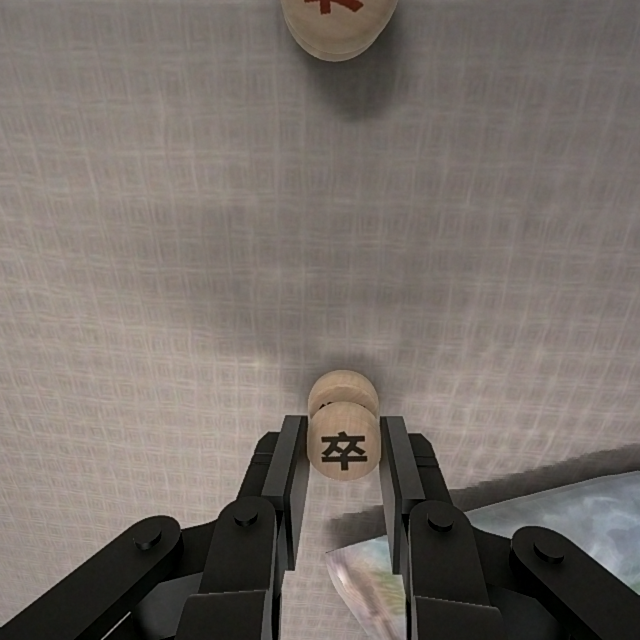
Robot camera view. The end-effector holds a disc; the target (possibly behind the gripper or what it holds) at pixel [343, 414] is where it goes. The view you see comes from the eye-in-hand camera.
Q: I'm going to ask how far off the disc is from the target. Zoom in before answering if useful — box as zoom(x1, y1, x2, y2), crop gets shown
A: zoom(280, 350, 390, 460)
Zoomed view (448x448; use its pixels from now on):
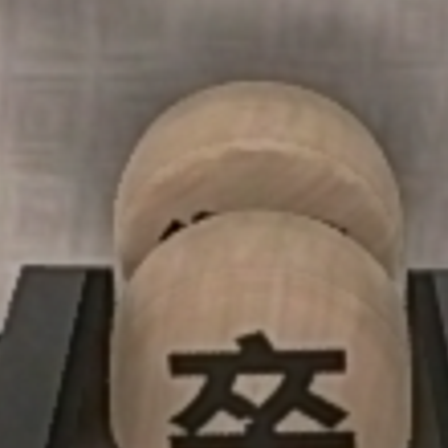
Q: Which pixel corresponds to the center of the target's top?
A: [256, 264]
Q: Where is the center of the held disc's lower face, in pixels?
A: [261, 331]
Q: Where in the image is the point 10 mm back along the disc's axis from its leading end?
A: [260, 406]
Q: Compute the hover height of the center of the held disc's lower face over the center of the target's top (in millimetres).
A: 4 mm
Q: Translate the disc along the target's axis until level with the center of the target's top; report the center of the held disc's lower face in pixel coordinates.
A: [261, 294]
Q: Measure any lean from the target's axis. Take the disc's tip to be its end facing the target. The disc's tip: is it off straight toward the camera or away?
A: Away, by 8.6°.
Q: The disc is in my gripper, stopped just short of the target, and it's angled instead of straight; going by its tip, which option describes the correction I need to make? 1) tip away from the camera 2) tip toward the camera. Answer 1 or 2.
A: 2
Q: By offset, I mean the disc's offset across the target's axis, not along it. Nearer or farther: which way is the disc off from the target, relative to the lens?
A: Farther
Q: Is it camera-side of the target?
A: No.
